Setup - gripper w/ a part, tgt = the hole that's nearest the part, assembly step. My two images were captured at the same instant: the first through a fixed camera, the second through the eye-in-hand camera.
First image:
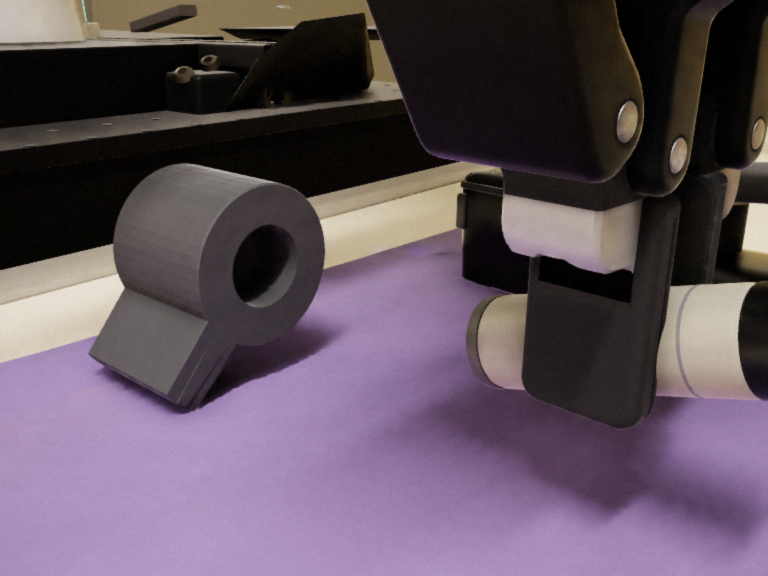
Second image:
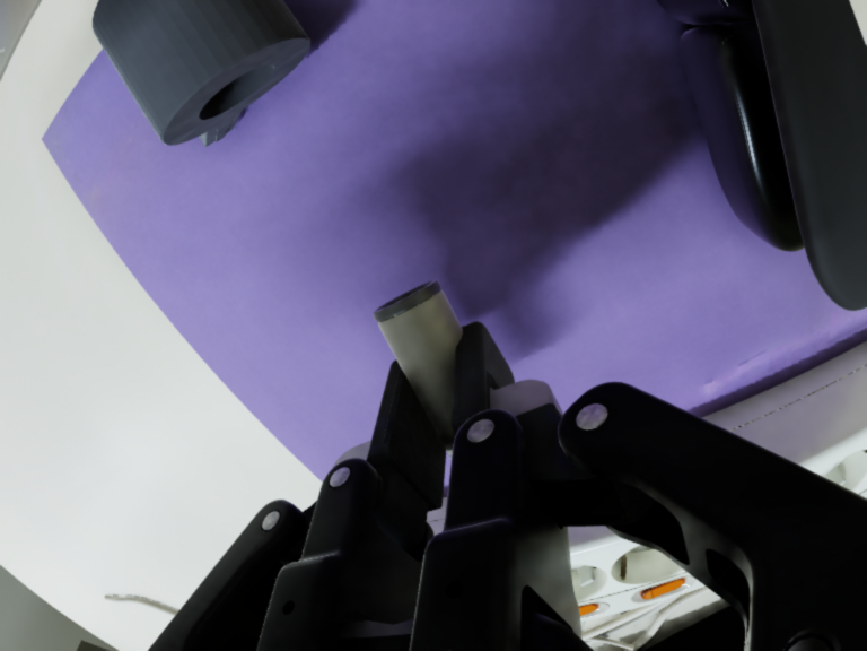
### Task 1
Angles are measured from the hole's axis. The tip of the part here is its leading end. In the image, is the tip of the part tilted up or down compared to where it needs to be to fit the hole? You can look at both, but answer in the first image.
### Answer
down
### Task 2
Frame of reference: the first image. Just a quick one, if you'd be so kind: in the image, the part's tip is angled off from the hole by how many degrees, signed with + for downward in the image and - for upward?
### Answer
+14°
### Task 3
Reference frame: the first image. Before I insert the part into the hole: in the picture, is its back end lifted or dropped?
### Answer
Lifted
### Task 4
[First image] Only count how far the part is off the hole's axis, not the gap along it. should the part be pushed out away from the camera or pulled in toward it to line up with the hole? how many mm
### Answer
pulled in toward the camera, 5.4 mm
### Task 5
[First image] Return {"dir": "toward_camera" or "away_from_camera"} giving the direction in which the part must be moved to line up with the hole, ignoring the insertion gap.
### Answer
{"dir": "toward_camera"}
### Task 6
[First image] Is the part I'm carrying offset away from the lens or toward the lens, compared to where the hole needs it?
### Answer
It's offset away from the lens.
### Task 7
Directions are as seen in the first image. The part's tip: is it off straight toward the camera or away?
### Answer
Away, by 8°.
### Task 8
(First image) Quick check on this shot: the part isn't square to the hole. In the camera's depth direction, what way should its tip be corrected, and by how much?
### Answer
Toward the camera, 8°
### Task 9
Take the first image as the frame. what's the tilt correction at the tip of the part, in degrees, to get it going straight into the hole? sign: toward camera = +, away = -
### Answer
+8°
